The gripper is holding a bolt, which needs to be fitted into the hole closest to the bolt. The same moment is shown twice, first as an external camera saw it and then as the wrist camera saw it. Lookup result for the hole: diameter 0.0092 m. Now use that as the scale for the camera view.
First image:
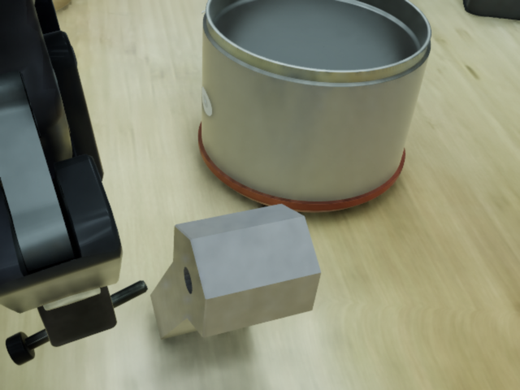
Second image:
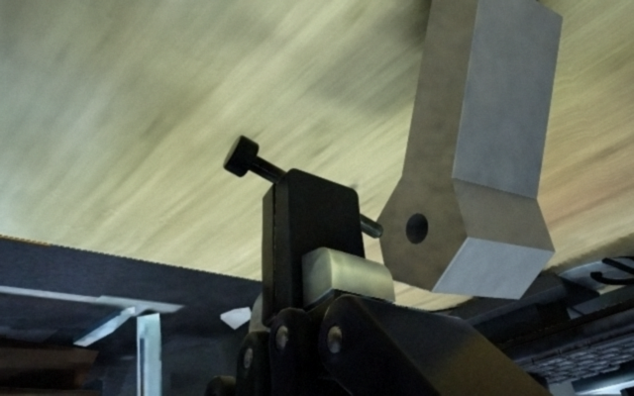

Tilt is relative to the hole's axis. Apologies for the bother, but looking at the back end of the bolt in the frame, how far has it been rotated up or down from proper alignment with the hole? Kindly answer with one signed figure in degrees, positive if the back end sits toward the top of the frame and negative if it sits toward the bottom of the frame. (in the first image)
-15°
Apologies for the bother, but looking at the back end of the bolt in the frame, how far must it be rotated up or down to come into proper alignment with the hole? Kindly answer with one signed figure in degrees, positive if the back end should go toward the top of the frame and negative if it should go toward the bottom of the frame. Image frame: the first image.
+15°
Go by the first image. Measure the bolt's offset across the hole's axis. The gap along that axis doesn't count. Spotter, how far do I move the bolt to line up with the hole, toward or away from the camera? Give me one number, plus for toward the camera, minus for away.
-3 mm
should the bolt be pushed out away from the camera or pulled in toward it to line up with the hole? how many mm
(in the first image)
pushed out away from the camera, 3 mm
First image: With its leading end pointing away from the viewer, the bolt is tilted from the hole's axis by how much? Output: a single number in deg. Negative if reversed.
-16
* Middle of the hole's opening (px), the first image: (188, 280)
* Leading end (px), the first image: (145, 284)
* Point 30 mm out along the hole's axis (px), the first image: (98, 300)
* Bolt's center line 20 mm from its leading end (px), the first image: (89, 313)
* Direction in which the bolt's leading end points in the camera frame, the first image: [0.89, -0.45, 0.08]
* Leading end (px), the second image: (380, 233)
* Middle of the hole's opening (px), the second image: (416, 228)
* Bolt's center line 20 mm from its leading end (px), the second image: (320, 200)
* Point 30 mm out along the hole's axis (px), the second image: (334, 214)
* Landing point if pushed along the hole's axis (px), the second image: (417, 238)
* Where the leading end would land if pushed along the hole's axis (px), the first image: (188, 275)
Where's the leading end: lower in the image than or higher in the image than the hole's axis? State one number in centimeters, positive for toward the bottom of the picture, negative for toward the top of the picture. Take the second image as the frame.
0.3
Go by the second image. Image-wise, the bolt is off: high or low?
Low
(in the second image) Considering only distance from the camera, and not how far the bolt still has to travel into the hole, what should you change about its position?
Move it farther from the camera
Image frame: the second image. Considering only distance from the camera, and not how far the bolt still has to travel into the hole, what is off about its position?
It is too close to the camera
